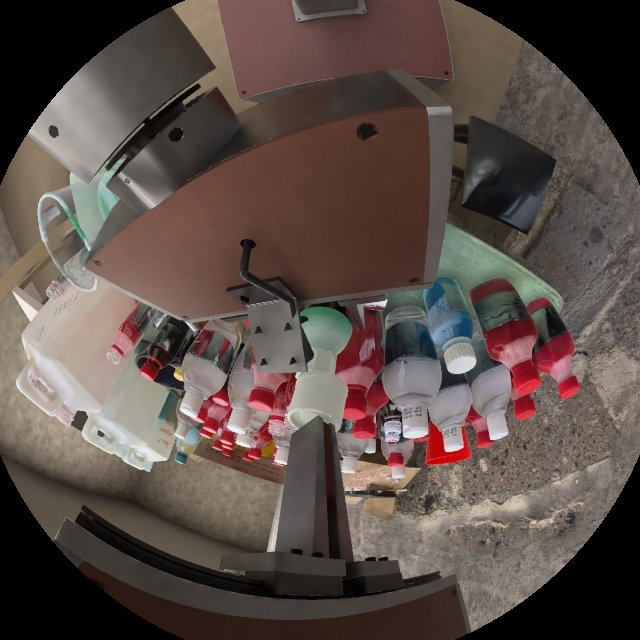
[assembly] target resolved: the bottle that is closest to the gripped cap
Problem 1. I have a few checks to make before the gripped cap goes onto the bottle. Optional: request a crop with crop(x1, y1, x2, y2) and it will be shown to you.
crop(260, 330, 370, 440)
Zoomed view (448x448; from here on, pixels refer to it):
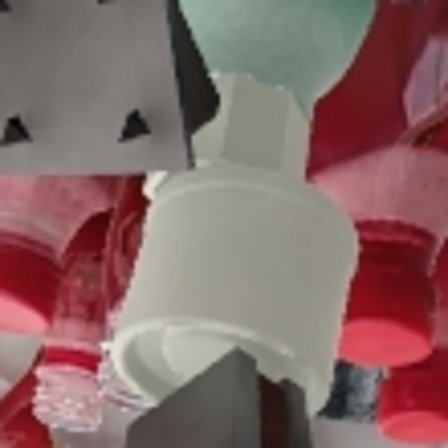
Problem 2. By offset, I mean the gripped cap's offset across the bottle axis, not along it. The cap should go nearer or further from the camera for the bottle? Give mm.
Further, 11.9 mm.
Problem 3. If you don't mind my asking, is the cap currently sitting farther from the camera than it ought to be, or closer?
closer
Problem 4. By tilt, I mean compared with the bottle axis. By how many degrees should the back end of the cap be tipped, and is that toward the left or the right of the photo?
3.9°, toward the right.
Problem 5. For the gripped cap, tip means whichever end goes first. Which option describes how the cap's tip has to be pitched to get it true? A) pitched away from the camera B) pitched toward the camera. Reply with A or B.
B
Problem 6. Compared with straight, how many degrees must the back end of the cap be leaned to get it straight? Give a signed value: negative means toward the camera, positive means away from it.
+8.1°
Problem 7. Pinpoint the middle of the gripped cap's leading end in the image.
[254, 229]
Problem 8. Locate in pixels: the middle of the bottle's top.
[221, 201]
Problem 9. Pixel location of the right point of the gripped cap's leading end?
[358, 250]
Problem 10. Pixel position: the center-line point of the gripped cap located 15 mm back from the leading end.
[234, 312]
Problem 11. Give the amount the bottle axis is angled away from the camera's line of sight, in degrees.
60.0
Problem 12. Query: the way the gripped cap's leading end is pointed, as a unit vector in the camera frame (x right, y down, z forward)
[0.19, -0.59, 0.79]
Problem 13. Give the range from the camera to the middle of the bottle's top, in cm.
16.0 cm
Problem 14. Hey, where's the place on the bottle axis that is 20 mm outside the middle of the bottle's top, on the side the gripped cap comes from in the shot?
[201, 311]
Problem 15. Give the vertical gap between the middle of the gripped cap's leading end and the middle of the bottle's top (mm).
10.7
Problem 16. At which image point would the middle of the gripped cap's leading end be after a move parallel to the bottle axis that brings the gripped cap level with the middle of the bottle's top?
[263, 168]
